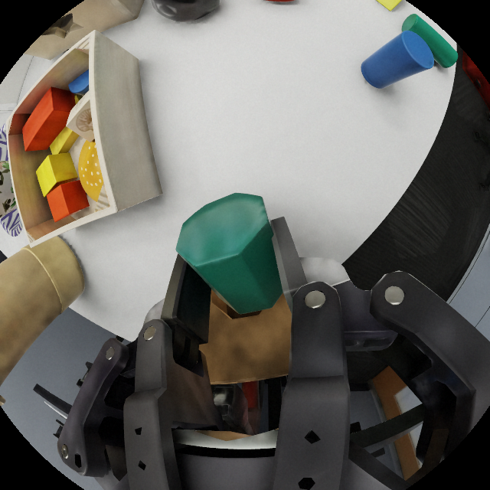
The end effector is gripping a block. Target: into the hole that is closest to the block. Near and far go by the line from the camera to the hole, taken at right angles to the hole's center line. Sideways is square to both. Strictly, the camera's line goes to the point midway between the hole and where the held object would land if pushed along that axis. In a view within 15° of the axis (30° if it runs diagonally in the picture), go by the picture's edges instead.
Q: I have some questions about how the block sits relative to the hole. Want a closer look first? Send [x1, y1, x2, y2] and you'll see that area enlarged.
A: [190, 220, 360, 390]
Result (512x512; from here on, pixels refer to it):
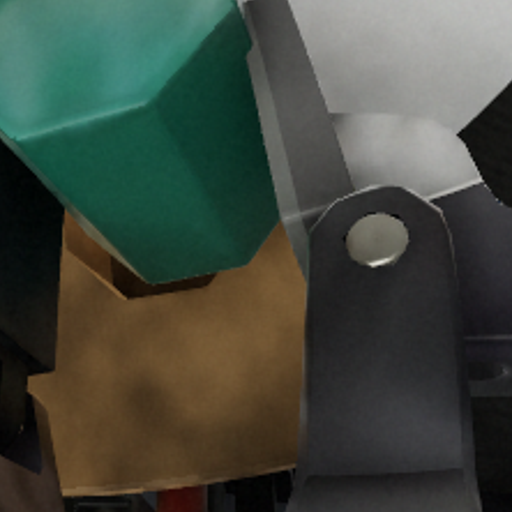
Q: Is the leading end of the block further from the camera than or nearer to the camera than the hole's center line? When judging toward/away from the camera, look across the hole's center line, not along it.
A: Nearer
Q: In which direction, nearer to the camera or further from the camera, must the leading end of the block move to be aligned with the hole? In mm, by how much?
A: Further, 9 mm
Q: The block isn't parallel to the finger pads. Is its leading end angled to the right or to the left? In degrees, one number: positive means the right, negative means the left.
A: 0.7
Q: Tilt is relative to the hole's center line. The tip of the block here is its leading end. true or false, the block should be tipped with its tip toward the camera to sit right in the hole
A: false
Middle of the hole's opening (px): [149, 200]
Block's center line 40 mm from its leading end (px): [81, 12]
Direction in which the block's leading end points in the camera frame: [0.35, 0.66, 0.66]
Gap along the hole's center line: 12 mm
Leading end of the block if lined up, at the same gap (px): [127, 172]
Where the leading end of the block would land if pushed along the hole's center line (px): [203, 209]
